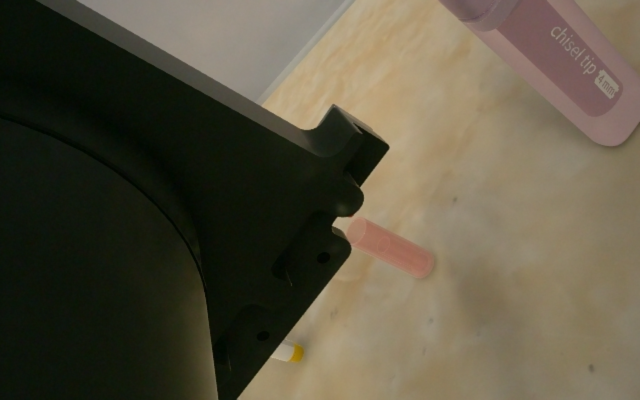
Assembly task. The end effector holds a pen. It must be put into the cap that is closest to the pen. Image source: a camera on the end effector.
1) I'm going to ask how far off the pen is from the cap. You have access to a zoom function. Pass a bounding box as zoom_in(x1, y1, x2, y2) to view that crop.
zoom_in(310, 180, 410, 280)
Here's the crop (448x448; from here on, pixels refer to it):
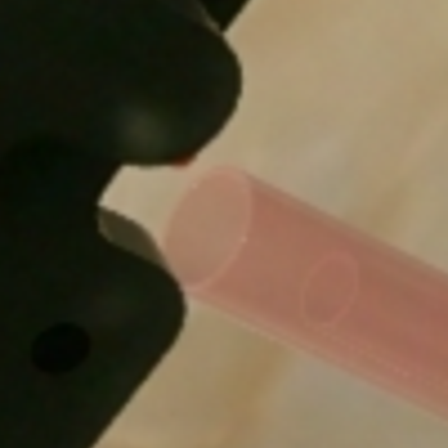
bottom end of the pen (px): (194, 159)
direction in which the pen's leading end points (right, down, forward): [0.78, 0.39, 0.49]
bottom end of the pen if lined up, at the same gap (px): (176, 214)
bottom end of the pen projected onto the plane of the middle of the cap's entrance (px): (221, 173)
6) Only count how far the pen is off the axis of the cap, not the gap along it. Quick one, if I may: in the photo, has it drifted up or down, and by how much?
Up, 5.1 mm
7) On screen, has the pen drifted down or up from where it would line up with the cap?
Up
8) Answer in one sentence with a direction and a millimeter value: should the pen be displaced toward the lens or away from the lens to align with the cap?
It should be displaced 1.4 mm toward the lens.
